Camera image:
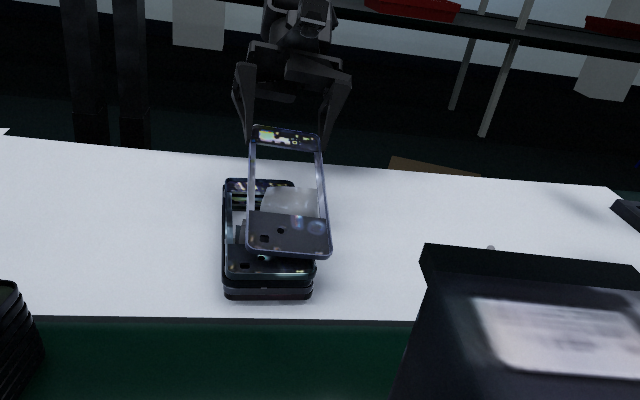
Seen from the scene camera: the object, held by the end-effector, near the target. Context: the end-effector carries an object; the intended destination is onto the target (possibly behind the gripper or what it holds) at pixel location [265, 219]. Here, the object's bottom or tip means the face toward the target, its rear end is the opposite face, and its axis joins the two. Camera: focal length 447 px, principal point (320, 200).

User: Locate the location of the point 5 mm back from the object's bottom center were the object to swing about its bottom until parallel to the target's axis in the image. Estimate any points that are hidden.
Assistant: (287, 183)
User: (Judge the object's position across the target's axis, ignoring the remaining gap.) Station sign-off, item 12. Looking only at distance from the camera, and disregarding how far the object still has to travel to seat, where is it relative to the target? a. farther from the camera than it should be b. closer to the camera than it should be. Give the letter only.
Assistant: a
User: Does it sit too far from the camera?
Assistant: Yes.
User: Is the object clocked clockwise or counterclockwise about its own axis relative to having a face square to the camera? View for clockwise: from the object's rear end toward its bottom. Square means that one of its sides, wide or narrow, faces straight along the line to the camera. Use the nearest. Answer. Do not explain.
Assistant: Counterclockwise
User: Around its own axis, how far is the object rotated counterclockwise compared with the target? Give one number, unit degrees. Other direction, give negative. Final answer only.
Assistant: -2
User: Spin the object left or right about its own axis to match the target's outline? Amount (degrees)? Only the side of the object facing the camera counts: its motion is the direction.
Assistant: Right, 2 degrees
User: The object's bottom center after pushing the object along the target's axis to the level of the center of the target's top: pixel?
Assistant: (283, 212)
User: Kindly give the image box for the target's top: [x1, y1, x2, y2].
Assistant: [224, 177, 319, 274]
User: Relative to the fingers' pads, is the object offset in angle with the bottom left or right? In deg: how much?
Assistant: Unclear from this view: probably between 26 degrees left and 6 degrees right. A closer look or another angle would help.
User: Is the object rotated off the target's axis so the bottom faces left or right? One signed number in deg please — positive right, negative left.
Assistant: -6
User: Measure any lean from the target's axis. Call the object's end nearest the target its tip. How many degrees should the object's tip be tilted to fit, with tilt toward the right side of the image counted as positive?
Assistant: 6°
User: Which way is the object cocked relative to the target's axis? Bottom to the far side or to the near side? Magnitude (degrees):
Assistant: Far side, 17 degrees
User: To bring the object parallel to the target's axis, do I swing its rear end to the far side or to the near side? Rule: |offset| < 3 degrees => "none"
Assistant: Far side
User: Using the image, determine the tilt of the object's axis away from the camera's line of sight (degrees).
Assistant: 45 degrees
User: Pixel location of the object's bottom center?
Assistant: (286, 188)
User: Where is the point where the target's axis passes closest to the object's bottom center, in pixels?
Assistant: (268, 194)
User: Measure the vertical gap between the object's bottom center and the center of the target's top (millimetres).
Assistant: 27.9 mm
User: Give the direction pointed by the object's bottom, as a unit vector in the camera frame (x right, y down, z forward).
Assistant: [-0.26, 0.66, 0.71]
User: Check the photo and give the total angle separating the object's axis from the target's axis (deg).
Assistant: 18 degrees
